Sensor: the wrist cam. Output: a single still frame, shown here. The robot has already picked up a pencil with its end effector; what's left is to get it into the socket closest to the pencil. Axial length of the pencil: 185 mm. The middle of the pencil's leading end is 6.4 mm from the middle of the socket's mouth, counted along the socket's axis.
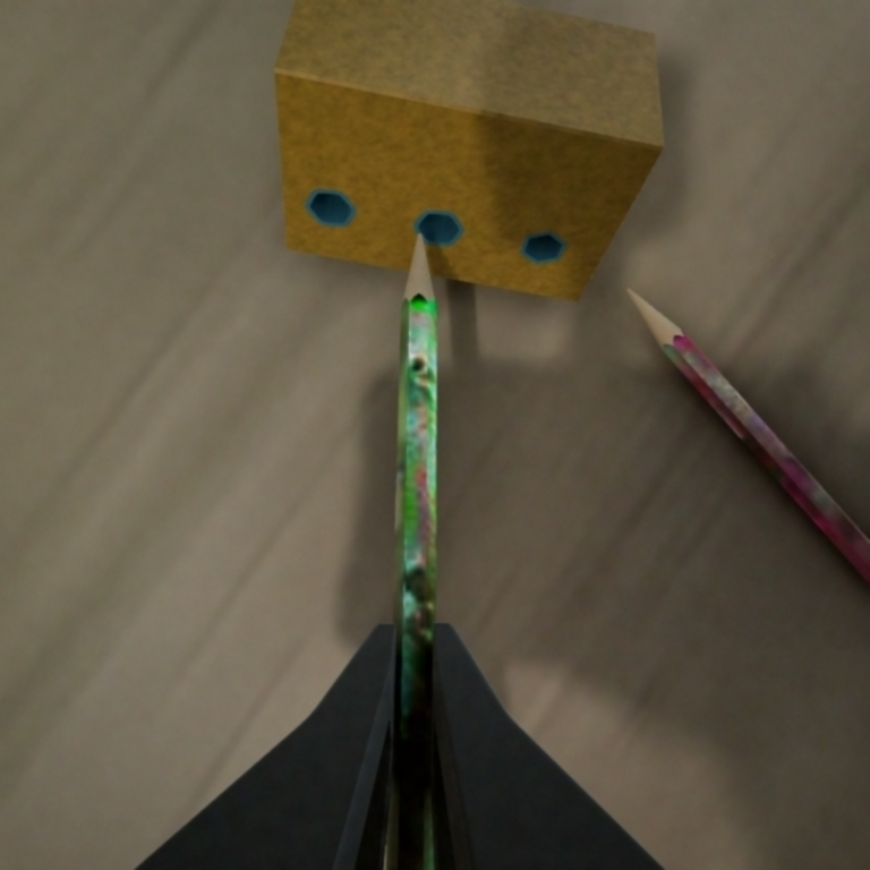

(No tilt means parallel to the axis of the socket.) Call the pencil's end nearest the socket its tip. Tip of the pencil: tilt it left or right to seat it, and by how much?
Right by 6°

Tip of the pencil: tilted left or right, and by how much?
Left by 6°

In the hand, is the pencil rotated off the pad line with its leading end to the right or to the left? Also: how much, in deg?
0°

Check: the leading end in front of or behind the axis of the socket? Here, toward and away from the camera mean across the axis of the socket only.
In front

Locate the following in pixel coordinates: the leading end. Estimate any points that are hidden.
[420, 235]

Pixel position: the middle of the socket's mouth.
[438, 228]

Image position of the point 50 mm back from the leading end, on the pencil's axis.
[417, 441]

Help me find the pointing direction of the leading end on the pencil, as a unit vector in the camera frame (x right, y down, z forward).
[0.00, -0.92, 0.39]

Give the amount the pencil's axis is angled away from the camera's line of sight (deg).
51°

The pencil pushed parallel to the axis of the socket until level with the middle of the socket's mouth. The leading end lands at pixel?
[423, 213]
